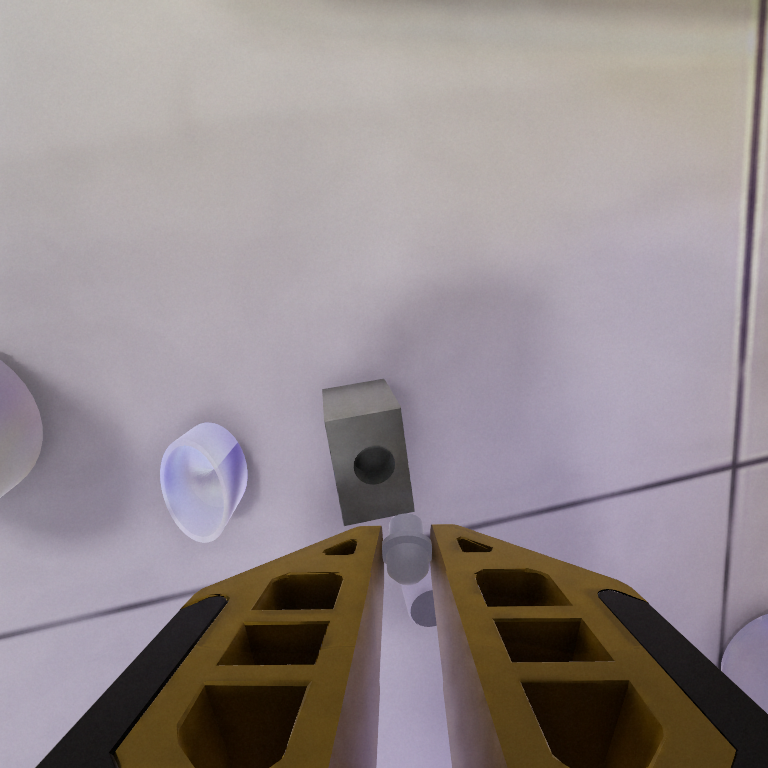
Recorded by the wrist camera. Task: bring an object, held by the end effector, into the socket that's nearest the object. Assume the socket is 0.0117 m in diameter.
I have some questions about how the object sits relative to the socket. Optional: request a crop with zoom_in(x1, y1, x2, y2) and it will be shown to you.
zoom_in(320, 380, 540, 600)
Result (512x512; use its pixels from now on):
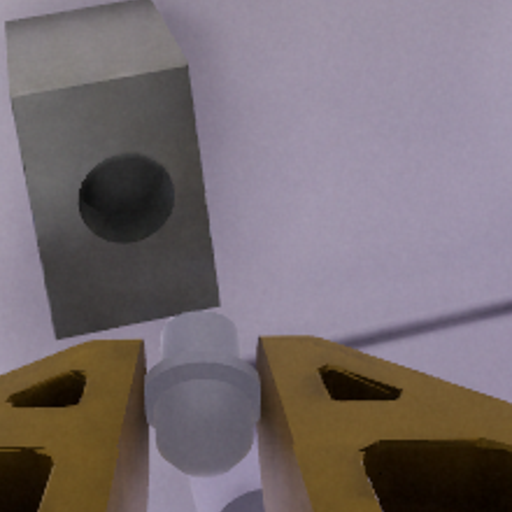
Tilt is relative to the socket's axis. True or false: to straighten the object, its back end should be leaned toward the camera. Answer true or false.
true
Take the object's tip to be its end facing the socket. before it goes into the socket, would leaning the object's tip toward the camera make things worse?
yes
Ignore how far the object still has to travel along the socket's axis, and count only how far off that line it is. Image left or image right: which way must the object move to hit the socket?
Image left
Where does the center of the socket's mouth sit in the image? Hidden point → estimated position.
(126, 199)
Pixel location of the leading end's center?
(200, 338)
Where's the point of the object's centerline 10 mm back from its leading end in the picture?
(203, 431)
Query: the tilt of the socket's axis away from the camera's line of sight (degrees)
26.1°
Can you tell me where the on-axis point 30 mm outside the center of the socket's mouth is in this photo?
(167, 336)
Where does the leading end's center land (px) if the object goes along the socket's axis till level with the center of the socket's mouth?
(151, 197)
